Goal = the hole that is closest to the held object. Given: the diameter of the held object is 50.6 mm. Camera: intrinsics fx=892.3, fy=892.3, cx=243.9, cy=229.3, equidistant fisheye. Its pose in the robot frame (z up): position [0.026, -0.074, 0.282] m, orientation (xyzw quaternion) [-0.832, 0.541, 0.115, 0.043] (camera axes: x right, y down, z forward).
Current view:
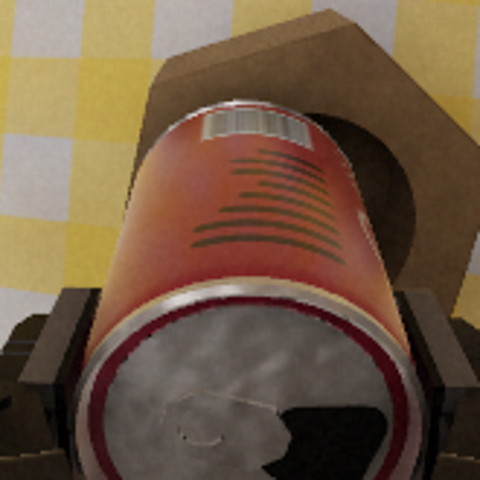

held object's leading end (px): (245, 207)
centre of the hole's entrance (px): (304, 224)
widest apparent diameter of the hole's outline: 225 px
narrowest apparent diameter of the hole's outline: 213 px
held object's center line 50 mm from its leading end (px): (247, 318)
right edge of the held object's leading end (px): (356, 190)
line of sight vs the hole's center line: 18°
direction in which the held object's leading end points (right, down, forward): [0.00, -0.41, 0.91]
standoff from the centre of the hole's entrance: 0.006 m
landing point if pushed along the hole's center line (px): (244, 199)
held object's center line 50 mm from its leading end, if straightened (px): (249, 288)
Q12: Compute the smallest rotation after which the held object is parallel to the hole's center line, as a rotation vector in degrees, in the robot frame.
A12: [-2, 6, 2]
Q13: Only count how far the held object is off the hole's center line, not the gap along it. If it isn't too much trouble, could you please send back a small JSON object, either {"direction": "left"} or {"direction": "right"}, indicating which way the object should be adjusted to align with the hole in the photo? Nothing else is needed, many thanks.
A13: {"direction": "right"}
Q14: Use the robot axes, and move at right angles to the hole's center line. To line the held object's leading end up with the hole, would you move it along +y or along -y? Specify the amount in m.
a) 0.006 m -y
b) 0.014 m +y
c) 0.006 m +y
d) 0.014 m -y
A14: d
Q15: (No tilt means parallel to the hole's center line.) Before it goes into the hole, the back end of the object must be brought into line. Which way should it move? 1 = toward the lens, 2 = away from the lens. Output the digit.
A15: 1
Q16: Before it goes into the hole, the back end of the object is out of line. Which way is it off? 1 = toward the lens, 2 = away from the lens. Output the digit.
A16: 2
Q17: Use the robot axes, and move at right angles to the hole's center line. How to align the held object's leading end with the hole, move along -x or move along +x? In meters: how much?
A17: 0.000 m
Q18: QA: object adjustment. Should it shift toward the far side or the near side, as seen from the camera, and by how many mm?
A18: Far side, 8 mm
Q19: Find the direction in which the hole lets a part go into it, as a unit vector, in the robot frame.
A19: [0.13, 0.32, -0.94]
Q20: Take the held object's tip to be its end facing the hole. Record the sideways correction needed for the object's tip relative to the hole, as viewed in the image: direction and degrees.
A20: Left, 2°
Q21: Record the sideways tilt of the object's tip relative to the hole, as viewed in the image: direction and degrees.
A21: Right, 2°
